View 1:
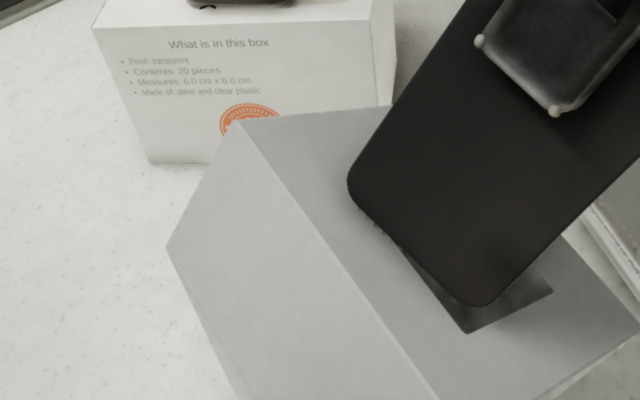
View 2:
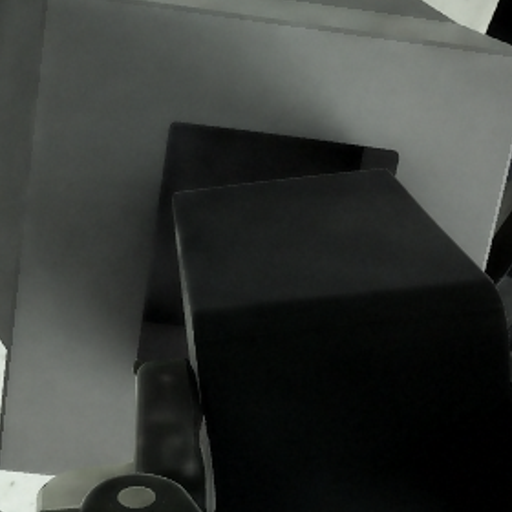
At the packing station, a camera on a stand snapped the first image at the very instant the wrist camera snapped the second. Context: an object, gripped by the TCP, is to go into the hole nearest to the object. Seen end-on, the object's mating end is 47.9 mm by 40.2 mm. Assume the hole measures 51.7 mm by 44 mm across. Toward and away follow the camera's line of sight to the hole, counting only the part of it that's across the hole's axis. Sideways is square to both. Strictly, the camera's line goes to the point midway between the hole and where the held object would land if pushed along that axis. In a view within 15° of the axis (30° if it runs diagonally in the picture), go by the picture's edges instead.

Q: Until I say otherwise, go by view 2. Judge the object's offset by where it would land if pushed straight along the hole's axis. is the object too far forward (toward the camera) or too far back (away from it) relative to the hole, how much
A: too far back, 5.6 mm
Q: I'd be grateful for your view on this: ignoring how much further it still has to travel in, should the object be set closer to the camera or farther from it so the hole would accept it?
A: closer
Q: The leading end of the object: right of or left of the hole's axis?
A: right
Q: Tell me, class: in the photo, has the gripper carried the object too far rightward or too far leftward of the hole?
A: It has carried it too far rightward.
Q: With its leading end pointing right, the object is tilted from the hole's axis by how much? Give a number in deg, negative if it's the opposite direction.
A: 0
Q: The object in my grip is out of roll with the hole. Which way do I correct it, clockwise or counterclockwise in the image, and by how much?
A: Clockwise, by 14°.
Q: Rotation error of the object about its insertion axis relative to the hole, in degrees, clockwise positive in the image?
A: -14
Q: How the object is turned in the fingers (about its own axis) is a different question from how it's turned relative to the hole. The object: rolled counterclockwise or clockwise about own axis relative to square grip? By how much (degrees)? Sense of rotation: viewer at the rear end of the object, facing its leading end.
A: counterclockwise, 6°
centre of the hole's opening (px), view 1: (452, 236)
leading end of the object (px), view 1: (438, 223)
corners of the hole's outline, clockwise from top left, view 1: (344, 177), (441, 159), (555, 292), (465, 335)
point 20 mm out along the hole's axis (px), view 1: (496, 187)
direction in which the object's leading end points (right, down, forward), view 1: [-0.45, 0.66, 0.60]
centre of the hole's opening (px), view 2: (263, 265)
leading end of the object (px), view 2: (285, 290)
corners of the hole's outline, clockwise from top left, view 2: (170, 120), (400, 150), (349, 399), (134, 374)
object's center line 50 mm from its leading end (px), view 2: (328, 398)
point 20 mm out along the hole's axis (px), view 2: (275, 300)
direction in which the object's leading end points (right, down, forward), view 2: [-0.03, -0.32, 0.95]
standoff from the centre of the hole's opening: 2.2 mm
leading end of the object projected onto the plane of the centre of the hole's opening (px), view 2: (284, 286)
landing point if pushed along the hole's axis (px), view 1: (433, 229)
